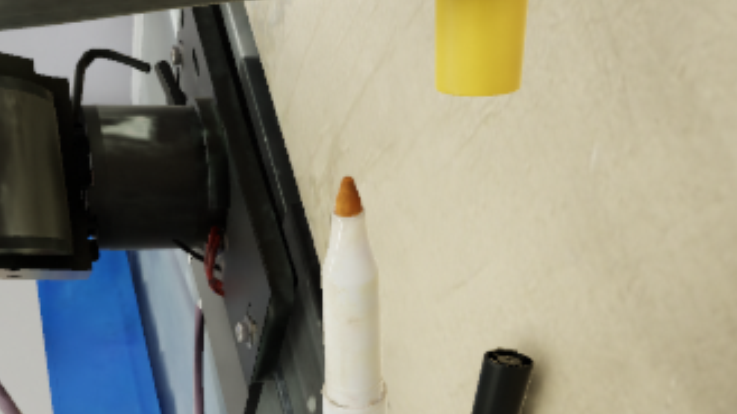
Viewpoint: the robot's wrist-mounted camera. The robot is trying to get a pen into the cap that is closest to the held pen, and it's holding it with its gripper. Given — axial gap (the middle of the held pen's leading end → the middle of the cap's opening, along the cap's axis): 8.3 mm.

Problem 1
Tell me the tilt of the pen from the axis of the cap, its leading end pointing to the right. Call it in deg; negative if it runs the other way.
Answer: +1

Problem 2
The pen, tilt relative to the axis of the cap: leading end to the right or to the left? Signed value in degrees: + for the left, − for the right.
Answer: -1

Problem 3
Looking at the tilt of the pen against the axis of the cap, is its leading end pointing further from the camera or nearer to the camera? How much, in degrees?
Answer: Nearer, 10°

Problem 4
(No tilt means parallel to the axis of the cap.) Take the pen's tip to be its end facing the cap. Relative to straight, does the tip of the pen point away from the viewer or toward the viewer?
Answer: toward

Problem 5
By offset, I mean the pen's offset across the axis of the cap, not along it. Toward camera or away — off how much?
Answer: 9.0 mm toward the camera.

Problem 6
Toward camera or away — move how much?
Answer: 9.0 mm away from the camera.

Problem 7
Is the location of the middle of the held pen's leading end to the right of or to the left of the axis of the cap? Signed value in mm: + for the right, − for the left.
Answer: -16.3

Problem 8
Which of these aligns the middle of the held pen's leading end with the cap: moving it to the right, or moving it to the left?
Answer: Right
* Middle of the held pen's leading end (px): (347, 176)
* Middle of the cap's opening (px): (477, 87)
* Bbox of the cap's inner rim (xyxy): [440, 80, 515, 95]
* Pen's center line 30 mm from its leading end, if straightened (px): (356, 387)
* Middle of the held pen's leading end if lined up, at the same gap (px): (475, 154)
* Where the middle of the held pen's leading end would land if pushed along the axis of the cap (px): (344, 106)
